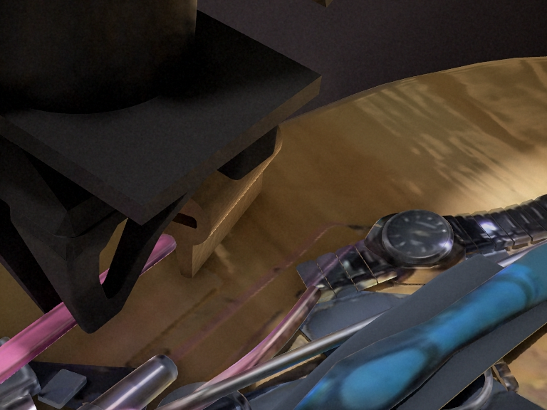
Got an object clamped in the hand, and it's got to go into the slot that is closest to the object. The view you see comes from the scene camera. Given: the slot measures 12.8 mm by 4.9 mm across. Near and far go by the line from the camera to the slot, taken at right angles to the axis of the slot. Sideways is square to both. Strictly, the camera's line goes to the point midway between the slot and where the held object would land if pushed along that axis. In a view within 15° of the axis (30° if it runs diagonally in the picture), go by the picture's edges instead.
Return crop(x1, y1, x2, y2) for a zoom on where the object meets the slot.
crop(140, 160, 240, 260)
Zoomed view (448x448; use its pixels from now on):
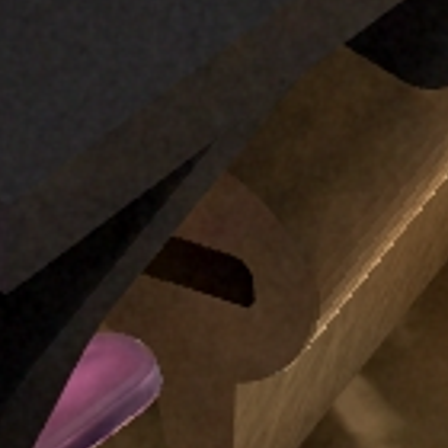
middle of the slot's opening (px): [179, 262]
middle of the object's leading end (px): [135, 346]
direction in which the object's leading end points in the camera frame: [0.60, -0.46, 0.65]
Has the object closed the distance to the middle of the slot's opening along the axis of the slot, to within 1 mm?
no
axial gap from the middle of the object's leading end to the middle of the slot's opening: 10 mm
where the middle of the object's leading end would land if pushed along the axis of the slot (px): [200, 270]
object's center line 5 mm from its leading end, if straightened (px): [100, 386]
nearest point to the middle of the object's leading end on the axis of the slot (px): [114, 338]
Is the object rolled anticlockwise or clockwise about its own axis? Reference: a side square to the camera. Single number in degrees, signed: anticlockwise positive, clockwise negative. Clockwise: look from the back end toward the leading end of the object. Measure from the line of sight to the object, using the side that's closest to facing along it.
-35
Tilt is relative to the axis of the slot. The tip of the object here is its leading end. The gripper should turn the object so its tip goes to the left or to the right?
So the tip goes to the left.
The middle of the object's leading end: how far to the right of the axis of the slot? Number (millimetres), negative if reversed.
2
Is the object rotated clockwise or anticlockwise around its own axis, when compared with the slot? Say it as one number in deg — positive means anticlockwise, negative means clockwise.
13
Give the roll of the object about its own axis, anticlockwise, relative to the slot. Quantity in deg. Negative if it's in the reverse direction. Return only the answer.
13
